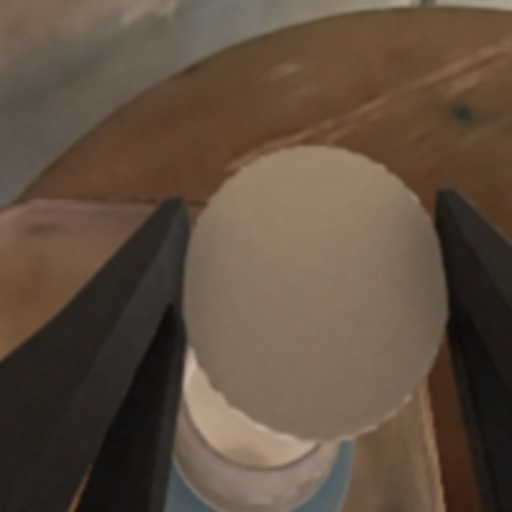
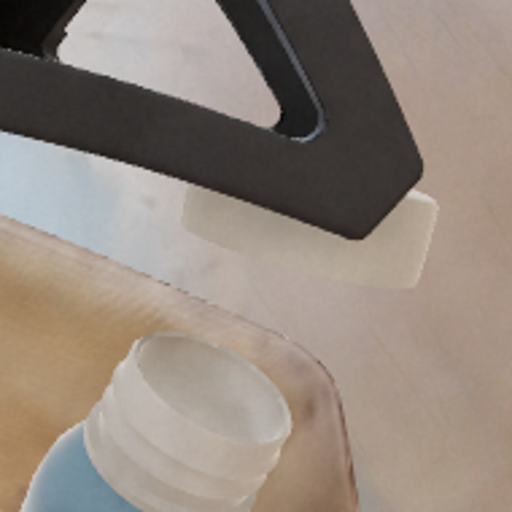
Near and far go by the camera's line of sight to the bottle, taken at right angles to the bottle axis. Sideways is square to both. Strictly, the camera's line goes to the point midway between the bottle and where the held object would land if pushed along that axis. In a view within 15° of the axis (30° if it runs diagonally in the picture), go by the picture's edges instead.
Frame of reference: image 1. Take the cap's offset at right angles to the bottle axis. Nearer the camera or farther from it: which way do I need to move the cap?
Nearer the camera.
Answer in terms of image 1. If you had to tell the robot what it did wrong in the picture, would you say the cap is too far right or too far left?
I'd say it's too far right.
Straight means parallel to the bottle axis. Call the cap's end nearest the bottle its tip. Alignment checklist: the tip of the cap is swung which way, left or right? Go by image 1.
right
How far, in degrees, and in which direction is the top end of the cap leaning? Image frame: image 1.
5° to the left
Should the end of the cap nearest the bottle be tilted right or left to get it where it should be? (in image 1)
left
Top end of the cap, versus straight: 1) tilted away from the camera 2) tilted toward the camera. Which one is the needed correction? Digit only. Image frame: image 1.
1
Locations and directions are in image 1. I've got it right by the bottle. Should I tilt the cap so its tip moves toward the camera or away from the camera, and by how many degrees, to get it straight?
Tip toward the camera, 15°
